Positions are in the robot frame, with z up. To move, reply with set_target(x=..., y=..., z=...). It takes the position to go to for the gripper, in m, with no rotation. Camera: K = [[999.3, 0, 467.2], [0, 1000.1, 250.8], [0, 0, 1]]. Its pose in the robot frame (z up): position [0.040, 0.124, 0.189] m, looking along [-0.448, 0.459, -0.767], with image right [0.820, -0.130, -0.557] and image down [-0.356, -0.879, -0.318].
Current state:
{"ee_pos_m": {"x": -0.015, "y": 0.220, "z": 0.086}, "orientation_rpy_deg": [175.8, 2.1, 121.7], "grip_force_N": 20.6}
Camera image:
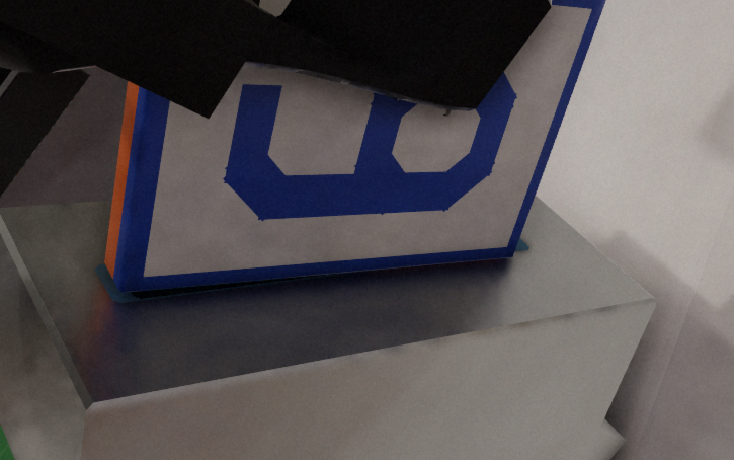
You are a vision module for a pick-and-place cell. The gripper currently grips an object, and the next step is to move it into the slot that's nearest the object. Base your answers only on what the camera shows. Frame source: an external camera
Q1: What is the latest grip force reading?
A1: 20.6 N

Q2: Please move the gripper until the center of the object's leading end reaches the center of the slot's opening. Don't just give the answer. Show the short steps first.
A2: Now at {"x": -0.015, "y": 0.220, "z": 0.086}
Move by {"x": 0.000, "y": 0.002, "z": -0.002}
x: -0.015 + 0.000 = -0.015
y: 0.220 + 0.002 = 0.222
z: 0.086 - 0.002 = 0.084
Final answer: set_target(x=-0.015, y=0.222, z=0.084)
